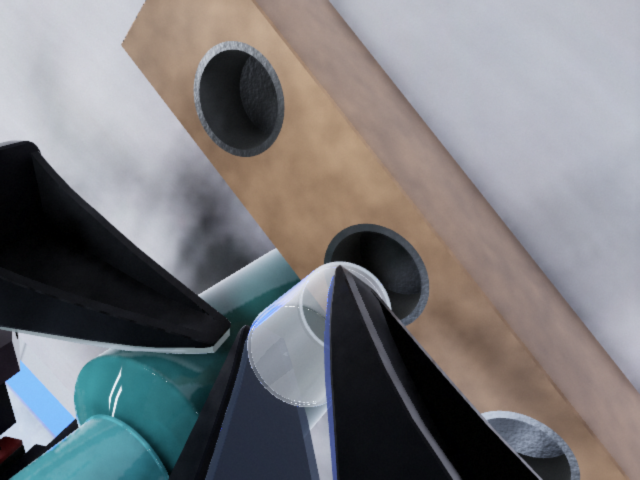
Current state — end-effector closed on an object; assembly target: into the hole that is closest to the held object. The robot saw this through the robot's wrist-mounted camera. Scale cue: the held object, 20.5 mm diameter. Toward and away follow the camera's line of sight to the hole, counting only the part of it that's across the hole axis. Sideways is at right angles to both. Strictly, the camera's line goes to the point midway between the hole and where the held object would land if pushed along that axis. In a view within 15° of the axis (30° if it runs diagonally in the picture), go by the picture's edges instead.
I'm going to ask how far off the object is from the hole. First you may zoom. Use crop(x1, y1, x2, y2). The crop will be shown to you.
crop(190, 170, 490, 470)
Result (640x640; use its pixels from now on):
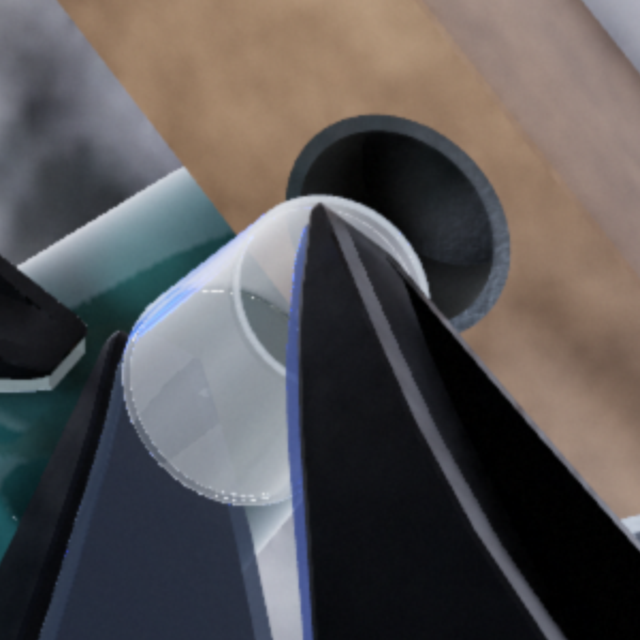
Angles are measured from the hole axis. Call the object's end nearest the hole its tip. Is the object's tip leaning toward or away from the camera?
It's leaning away from the camera.
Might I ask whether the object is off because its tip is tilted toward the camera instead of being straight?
No
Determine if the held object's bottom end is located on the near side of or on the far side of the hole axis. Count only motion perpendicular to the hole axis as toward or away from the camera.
far side
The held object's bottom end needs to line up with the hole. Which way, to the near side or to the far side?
near side
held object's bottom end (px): (329, 295)
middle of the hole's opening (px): (392, 230)
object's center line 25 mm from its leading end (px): (224, 398)
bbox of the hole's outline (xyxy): [299, 130, 492, 326]
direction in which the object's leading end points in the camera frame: [0.37, -0.22, 0.90]
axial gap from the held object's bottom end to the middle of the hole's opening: 8.3 mm
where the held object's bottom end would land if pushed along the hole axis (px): (365, 260)
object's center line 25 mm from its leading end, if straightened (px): (188, 429)
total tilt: 12 degrees
